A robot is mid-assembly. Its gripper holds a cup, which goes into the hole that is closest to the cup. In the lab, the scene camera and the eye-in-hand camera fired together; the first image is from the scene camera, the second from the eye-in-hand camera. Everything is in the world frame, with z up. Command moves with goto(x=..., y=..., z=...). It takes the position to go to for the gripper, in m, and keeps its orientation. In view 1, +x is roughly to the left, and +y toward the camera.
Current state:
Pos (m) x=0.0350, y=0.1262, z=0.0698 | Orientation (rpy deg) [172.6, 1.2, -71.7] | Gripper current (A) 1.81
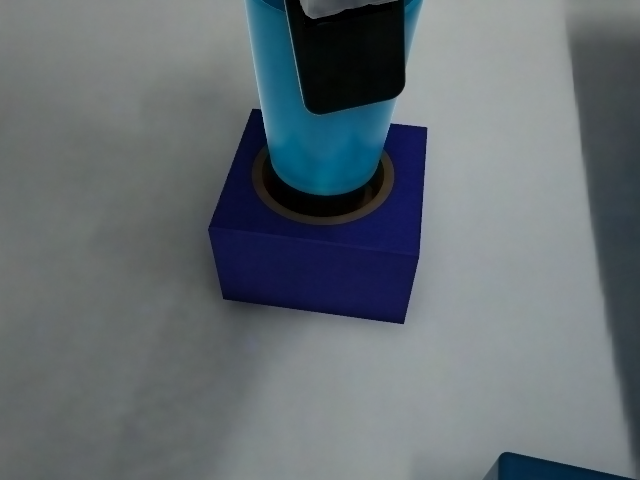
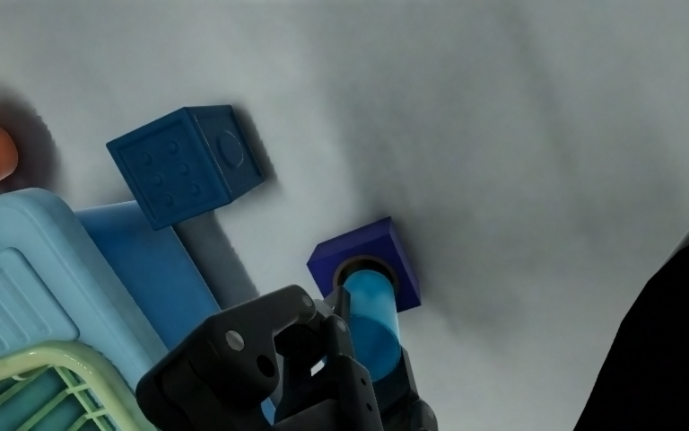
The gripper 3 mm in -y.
goto(x=0.0350, y=0.1232, z=0.0698)
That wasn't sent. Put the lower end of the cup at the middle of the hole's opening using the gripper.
goto(x=0.0348, y=0.1302, z=0.0690)
